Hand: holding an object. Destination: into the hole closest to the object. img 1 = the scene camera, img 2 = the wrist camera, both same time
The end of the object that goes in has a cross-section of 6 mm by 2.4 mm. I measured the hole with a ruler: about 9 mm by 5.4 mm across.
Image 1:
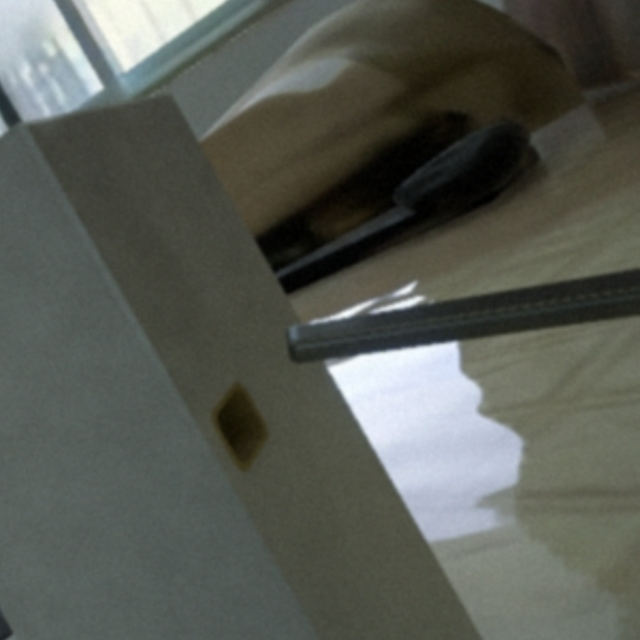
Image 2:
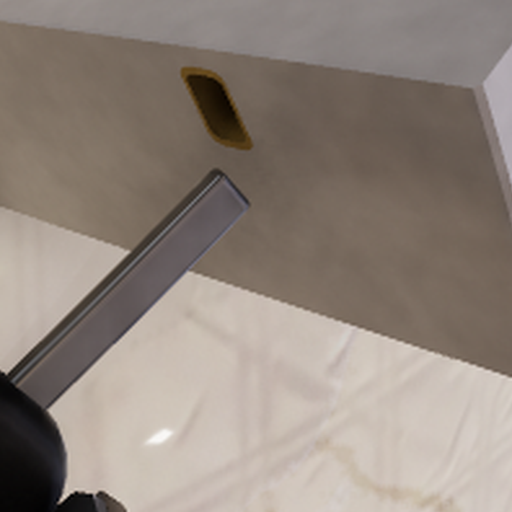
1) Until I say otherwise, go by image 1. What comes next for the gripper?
Tilt the object's back end 13.8° up in the image and 17.2° toward the camera, pivoting on its leading end. Roll it 3.3° clockwise, as seen from its back end. Shift the object 5.6 mm down in the image and 3.8 mm toward the camera. Then guide it straight in.

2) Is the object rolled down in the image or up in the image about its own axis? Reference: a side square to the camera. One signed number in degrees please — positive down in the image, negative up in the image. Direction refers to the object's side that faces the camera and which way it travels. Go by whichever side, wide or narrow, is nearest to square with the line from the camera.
17.1

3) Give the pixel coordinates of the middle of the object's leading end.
x=287, y=345

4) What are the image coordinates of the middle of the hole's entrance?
x=241, y=425

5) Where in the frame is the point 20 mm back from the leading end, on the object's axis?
x=581, y=300

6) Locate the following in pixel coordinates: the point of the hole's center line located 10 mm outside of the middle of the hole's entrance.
x=358, y=387

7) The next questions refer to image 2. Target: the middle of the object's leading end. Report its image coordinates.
x=234, y=185

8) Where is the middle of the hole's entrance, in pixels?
x=216, y=108

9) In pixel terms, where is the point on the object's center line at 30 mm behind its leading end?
x=27, y=392

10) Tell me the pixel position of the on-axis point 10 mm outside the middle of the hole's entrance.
x=156, y=170

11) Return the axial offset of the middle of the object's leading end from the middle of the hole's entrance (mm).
5.3 mm

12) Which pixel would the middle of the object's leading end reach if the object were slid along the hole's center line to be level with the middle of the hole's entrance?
x=264, y=152

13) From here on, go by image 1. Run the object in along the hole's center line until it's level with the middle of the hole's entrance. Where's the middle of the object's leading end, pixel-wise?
x=231, y=367
